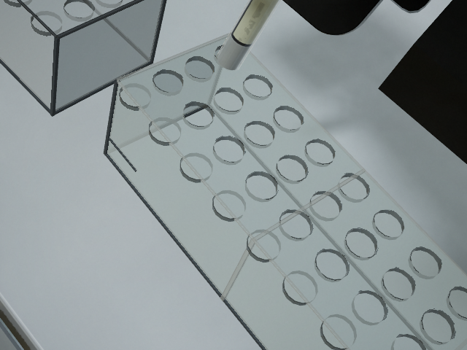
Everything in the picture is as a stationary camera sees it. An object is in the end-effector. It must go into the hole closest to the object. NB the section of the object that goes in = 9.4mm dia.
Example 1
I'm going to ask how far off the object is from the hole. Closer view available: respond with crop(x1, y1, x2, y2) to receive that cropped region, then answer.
crop(120, 0, 280, 160)
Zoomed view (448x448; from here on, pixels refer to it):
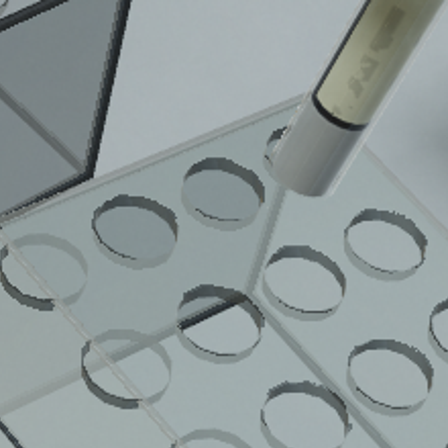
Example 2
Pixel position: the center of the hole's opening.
[305, 279]
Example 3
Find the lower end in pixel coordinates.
[301, 174]
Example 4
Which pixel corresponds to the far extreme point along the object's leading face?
[307, 153]
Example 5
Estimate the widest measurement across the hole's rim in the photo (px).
84
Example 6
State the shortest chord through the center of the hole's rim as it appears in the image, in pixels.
60
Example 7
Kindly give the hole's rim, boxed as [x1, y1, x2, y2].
[264, 248, 345, 311]
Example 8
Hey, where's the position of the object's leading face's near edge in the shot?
[295, 195]
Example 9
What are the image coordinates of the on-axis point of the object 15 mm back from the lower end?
[352, 89]
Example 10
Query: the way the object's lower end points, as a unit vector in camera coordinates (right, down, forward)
[-0.43, 0.60, 0.67]
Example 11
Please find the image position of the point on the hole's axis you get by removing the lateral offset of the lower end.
[337, 183]
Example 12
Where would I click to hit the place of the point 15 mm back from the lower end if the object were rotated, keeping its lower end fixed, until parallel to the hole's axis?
[328, 89]
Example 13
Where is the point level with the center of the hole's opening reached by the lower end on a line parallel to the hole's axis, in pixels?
[271, 271]
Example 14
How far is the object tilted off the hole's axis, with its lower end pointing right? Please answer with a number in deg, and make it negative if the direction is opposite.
-11
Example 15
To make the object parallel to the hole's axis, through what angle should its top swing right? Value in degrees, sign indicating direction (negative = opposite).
-11
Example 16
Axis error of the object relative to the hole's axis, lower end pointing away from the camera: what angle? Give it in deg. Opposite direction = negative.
-7
